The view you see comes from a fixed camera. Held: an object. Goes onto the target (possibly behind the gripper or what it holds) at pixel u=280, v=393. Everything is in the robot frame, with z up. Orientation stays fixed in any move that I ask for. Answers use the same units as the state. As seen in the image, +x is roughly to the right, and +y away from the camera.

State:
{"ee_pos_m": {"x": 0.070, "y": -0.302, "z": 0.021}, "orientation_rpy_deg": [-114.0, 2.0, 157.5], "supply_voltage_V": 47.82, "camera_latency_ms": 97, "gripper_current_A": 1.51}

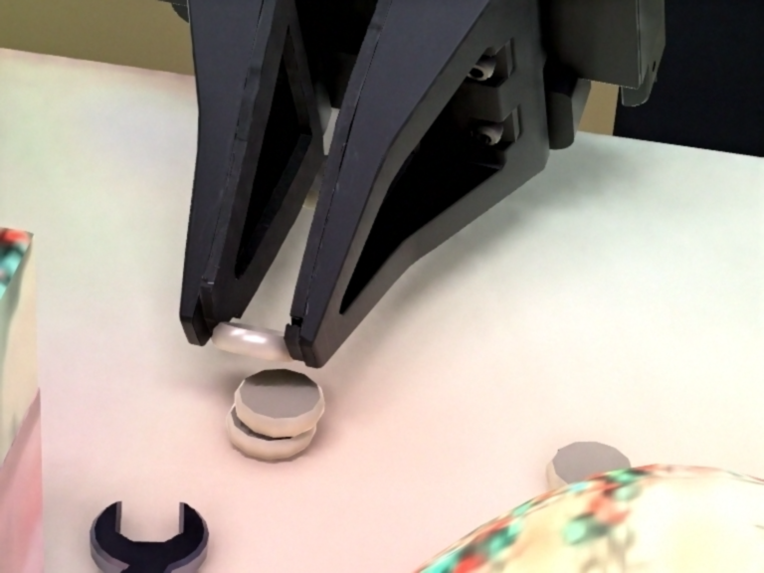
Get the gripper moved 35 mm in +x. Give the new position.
{"x": 0.105, "y": -0.302, "z": 0.021}
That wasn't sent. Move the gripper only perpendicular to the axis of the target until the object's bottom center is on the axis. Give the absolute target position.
{"x": 0.075, "y": -0.307, "z": 0.021}
